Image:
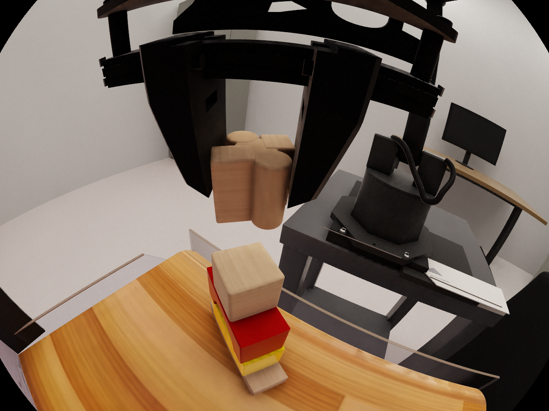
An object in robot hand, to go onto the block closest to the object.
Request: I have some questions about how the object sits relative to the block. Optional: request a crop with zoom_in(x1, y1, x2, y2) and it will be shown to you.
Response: zoom_in(150, 120, 370, 340)
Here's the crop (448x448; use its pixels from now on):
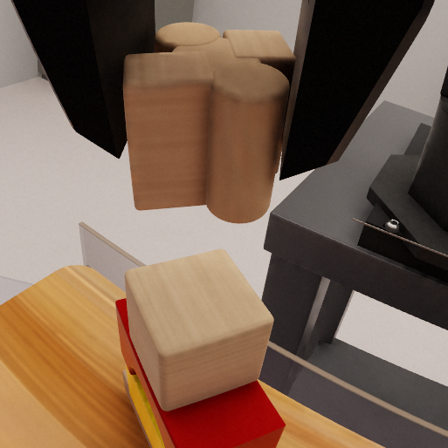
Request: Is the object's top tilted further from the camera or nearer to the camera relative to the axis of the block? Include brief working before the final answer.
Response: If it were straight, the object would be seen about 60° from end-on
It's seen about 49° from end-on
Its top leans 60 - 49 = 11° nearer to the camera, so its leading end points further from the camera
Answer: nearer
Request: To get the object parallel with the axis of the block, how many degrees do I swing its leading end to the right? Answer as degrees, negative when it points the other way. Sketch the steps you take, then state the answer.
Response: Leading end at (207, 171)
20 mm back along its center line: (211, 83)
If it were straight, that would be at (217, 76)
The difference has a component of 5.0 px to the left
At about 5.66 px/mm, that's 5.0 / 5.66 = 0.9 mm
Its top leans asin(0.9 / 20) = 3° that way, so its leading end points to the right
Answer: -3
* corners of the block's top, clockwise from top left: (123, 267), (224, 245), (277, 317), (161, 353)
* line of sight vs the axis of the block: 44°
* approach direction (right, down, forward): [-0.14, 0.86, 0.50]
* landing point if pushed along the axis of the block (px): (196, 292)
